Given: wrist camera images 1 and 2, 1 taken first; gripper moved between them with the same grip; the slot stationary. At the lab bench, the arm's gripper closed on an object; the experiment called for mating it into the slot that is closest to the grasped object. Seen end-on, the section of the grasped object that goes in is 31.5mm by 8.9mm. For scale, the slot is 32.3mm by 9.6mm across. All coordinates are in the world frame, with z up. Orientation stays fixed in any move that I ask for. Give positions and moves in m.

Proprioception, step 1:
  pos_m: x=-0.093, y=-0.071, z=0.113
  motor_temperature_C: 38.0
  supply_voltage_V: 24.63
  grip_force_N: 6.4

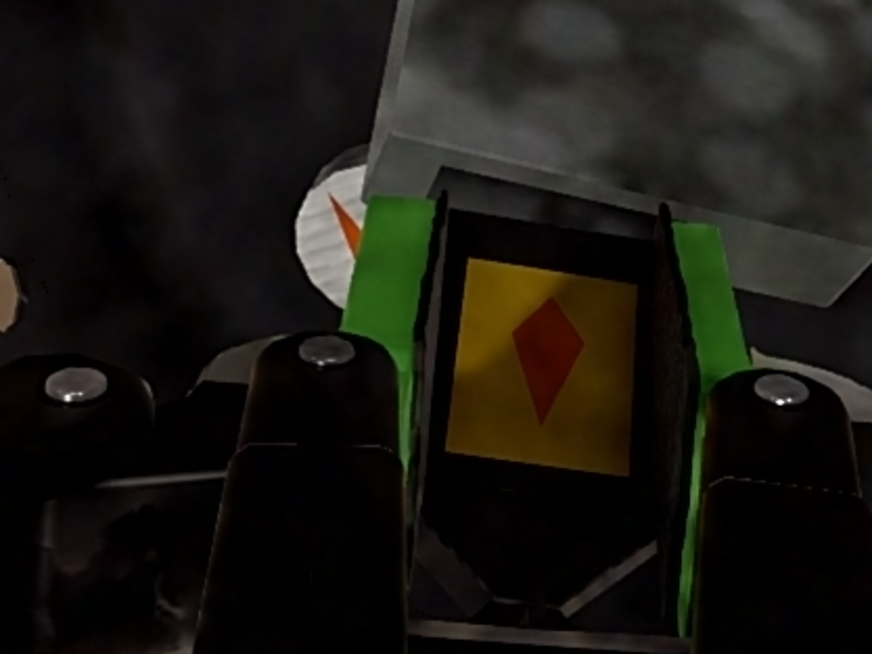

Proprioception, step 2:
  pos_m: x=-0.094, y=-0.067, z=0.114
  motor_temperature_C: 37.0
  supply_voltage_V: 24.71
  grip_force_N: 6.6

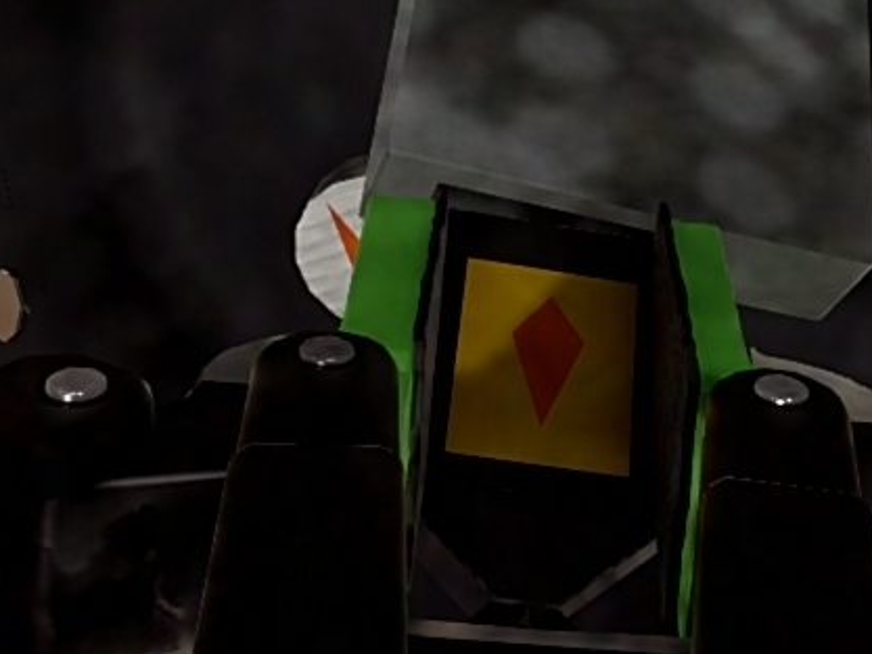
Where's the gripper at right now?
x=-0.094, y=-0.067, z=0.114
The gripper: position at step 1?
x=-0.093, y=-0.071, z=0.113
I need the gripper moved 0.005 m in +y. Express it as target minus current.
x=0.000, y=0.005, z=0.000
